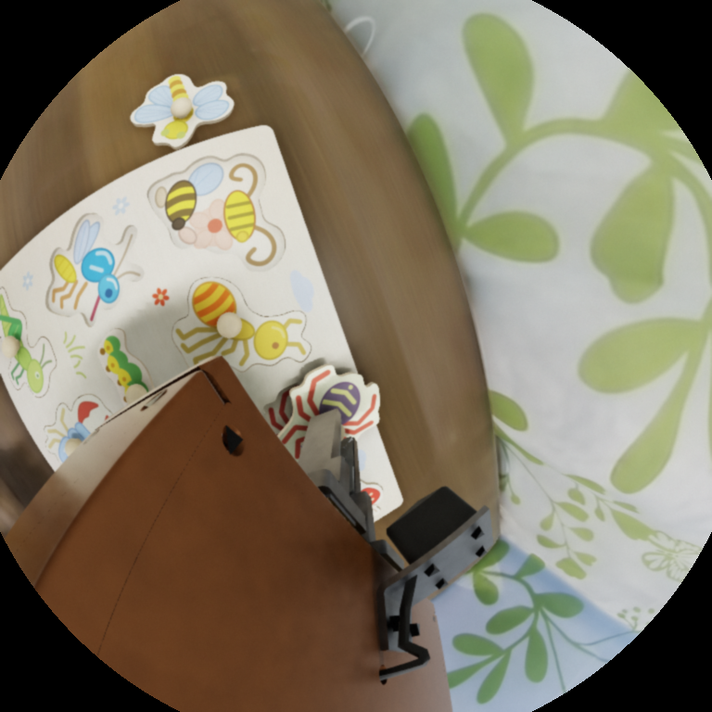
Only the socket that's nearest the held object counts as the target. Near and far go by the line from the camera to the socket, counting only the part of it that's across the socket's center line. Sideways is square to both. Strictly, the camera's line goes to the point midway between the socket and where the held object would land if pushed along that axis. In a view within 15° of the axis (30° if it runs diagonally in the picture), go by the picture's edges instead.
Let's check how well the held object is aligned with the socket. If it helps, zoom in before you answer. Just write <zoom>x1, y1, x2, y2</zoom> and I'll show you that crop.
<zoom>180, 260, 440, 520</zoom>
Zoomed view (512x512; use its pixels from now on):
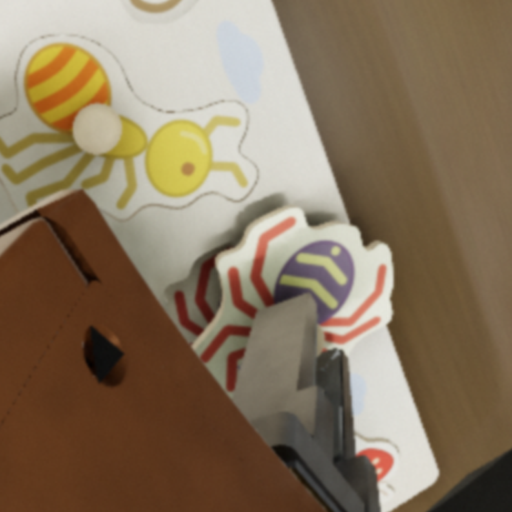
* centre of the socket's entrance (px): (246,340)
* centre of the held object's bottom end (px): (296,312)
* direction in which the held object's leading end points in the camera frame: [-0.43, -0.20, 0.88]
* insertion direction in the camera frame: [-0.42, -0.21, 0.88]
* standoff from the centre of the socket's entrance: 10 mm
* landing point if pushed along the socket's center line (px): (285,298)
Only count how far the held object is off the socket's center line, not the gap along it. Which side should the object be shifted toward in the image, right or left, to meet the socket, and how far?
Left, 18 mm
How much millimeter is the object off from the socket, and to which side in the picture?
18 mm to the right
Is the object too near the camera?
Yes
